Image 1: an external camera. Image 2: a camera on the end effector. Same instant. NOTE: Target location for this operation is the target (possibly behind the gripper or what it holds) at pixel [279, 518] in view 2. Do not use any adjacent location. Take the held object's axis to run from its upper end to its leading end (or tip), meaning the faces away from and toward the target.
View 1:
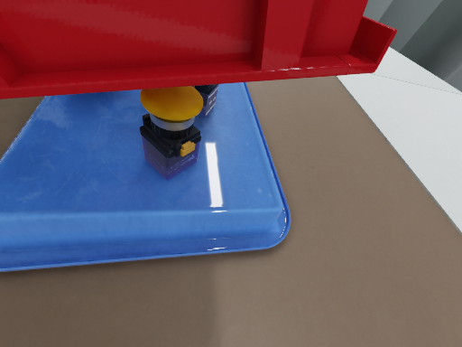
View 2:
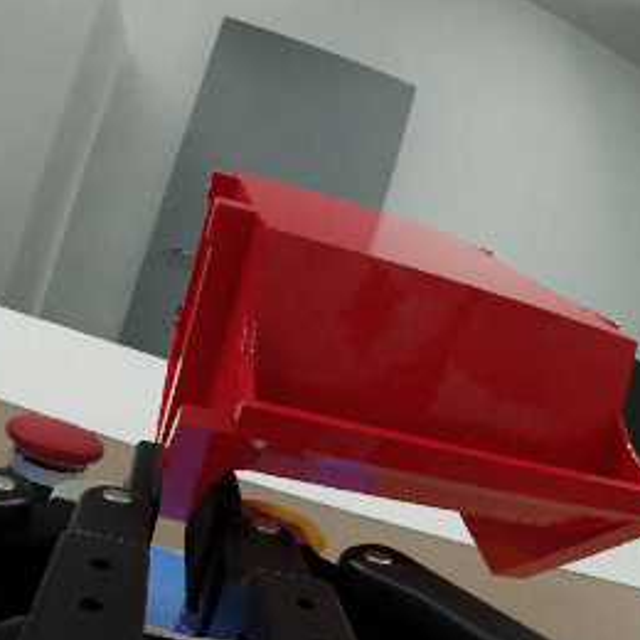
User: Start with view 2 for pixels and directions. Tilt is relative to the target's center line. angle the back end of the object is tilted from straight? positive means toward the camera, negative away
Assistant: +14°
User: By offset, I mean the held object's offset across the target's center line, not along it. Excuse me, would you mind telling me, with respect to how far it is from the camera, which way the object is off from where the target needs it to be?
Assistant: Too far from the camera
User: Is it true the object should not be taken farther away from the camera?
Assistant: Yes
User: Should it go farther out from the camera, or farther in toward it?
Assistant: Farther in toward the camera, 3.3 mm.
